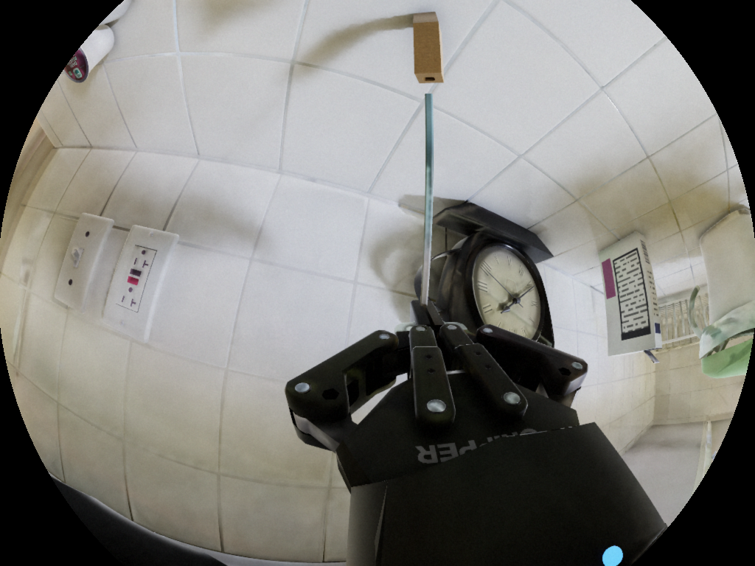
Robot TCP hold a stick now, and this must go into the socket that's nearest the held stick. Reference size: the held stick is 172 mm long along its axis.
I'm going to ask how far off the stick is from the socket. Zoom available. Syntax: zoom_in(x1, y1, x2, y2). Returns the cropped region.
zoom_in(380, 50, 480, 150)
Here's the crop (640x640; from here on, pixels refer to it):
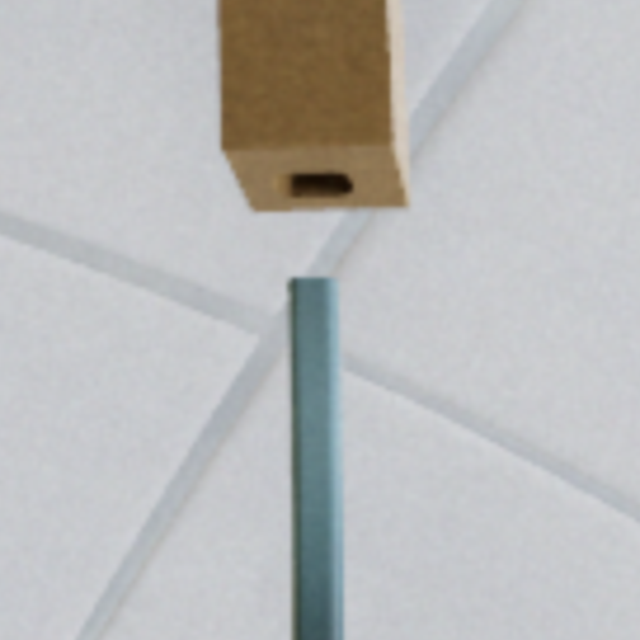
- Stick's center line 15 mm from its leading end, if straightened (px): x=314, y=433
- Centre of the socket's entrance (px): x=312, y=184

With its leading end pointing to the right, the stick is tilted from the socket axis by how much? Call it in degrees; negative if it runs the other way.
-1

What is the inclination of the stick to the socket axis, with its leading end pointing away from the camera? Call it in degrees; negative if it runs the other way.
-1
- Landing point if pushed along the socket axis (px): x=311, y=193
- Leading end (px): x=313, y=282
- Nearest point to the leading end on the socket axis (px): x=314, y=274
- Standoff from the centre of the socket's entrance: 9.4 mm

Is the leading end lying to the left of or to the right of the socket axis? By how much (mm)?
0.2 mm left
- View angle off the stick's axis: 68 deg

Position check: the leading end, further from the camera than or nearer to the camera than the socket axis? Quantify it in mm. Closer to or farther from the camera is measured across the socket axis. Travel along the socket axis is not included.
1.9 mm further
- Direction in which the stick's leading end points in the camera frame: [0.00, -0.94, -0.33]
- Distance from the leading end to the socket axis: 1.9 mm
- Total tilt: 1 deg
